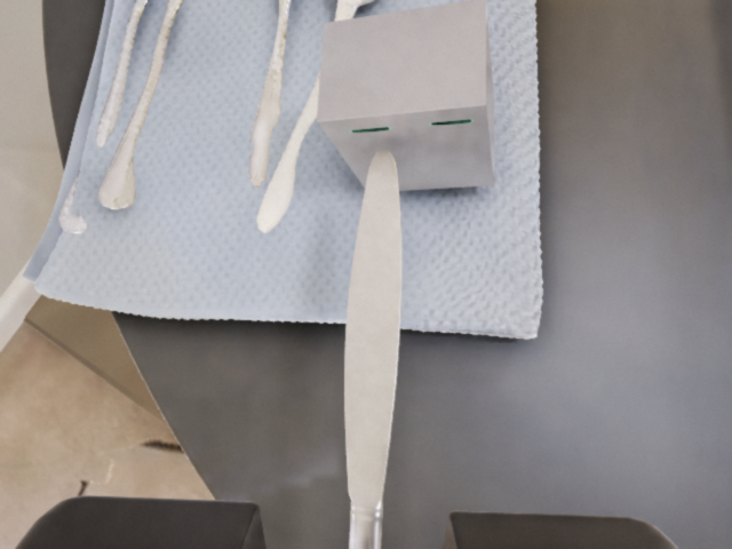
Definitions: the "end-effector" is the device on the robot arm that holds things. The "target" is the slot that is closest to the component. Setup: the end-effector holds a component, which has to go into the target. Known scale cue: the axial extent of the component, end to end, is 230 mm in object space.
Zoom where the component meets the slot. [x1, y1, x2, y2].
[280, 80, 440, 240]
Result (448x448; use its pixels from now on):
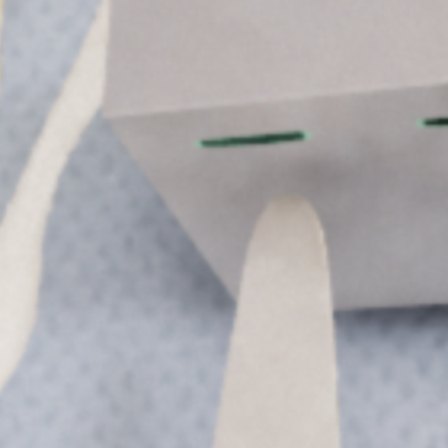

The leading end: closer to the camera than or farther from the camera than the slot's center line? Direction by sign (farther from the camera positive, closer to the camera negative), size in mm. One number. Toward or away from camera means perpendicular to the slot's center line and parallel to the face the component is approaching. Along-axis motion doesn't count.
5.3

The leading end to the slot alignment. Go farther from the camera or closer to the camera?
Closer

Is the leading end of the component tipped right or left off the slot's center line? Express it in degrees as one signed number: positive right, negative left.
0

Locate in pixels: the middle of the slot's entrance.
(252, 140)

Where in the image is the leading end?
(288, 194)

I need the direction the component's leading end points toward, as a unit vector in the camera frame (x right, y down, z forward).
[0.05, -0.97, 0.25]

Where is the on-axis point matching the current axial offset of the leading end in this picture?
(250, 172)

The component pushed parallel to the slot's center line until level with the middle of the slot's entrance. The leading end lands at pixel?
(290, 163)
